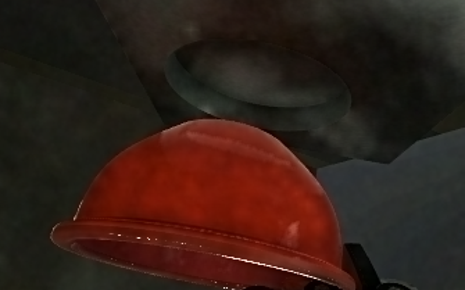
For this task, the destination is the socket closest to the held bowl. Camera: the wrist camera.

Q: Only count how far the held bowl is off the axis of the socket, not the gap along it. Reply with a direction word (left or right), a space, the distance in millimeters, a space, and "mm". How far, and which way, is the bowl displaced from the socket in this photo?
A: left 6 mm

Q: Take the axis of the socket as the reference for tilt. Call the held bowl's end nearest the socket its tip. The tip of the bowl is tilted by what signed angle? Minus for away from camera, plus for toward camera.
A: -6°

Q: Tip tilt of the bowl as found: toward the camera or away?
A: As found, the tip is tilted 6° away from the camera.

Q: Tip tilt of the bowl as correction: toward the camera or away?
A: As correction, the tip should be tilted 6° toward the camera.
